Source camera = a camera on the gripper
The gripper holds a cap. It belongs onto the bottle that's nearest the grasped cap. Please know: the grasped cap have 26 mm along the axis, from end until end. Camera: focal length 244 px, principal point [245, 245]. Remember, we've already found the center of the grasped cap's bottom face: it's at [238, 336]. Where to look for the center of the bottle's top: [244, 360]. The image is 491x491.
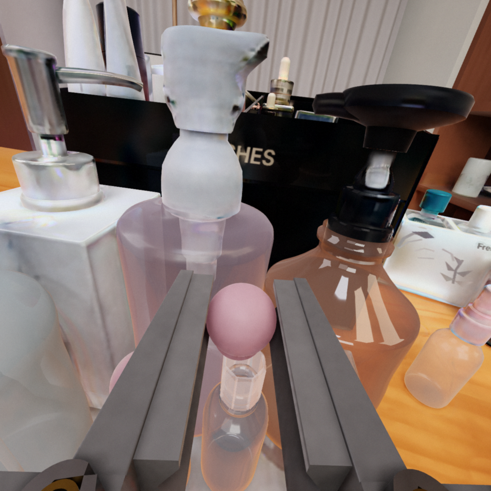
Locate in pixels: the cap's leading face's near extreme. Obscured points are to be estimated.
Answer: [234, 360]

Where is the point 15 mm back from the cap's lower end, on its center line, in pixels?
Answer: [241, 315]

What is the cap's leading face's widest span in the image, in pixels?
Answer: 49

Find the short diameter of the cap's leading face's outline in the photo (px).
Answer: 45

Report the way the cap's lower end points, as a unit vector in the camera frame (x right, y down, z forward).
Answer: [-0.09, 0.75, 0.66]

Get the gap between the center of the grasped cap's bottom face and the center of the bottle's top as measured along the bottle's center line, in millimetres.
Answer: 11

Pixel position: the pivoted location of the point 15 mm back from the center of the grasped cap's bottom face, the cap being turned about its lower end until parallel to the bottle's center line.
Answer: [242, 307]

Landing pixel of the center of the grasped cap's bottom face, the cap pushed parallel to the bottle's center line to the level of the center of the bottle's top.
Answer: [236, 354]

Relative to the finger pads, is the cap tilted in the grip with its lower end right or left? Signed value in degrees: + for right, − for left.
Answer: 0

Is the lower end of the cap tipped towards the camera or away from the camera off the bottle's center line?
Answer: away

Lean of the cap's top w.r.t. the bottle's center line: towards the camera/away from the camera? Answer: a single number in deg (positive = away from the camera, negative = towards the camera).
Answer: -13

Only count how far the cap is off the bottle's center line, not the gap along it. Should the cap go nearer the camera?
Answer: Yes

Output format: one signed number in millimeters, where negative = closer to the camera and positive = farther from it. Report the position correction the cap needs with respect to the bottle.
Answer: -2

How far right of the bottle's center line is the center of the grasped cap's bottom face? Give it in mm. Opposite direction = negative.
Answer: -4

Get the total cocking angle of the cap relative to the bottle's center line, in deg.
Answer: 13
